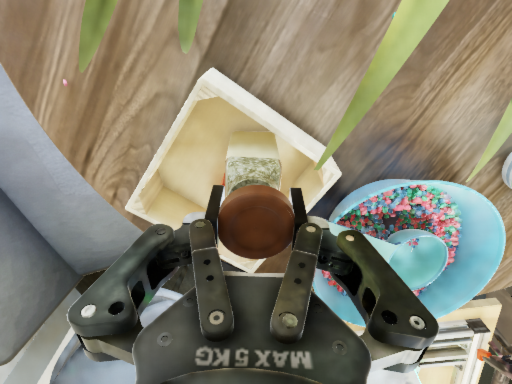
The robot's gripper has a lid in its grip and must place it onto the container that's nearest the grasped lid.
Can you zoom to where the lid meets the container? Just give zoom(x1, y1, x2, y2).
zoom(190, 160, 330, 300)
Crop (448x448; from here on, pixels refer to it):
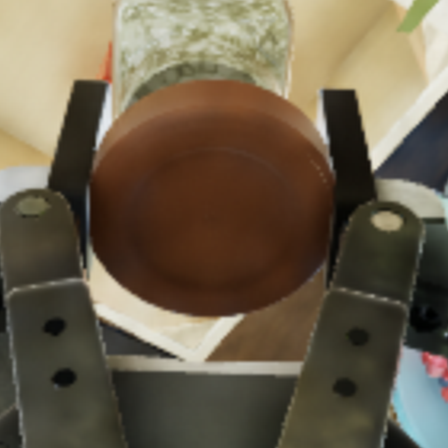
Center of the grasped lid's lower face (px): (211, 185)
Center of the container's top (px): (200, 136)
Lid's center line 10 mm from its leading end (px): (212, 216)
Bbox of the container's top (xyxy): [113, 58, 287, 207]
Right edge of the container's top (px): (288, 137)
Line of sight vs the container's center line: 30 deg
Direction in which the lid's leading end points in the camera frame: [0.00, -0.48, 0.88]
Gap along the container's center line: 28 mm
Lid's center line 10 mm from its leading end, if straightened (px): (212, 216)
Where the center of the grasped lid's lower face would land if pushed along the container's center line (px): (211, 113)

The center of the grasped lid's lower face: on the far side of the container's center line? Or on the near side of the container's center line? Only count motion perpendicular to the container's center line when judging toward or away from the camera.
Near side

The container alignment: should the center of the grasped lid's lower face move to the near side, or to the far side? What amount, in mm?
Far side, 6 mm
